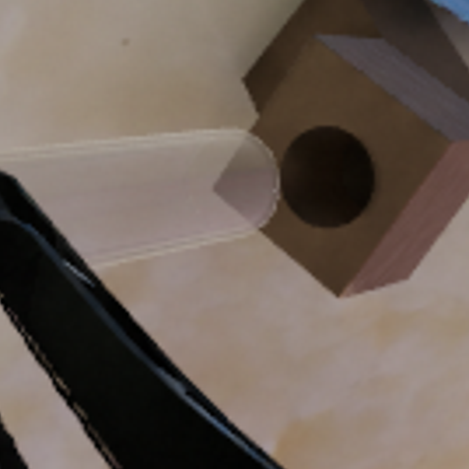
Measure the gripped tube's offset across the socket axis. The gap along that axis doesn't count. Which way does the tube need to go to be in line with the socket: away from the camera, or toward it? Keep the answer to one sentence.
It needs to go toward the camera.
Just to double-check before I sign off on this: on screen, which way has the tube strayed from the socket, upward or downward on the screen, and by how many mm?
Upward, 0.8 mm
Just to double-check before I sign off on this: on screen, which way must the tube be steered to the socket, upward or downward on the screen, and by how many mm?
Downward, 0.8 mm
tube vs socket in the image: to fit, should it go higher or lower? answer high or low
low
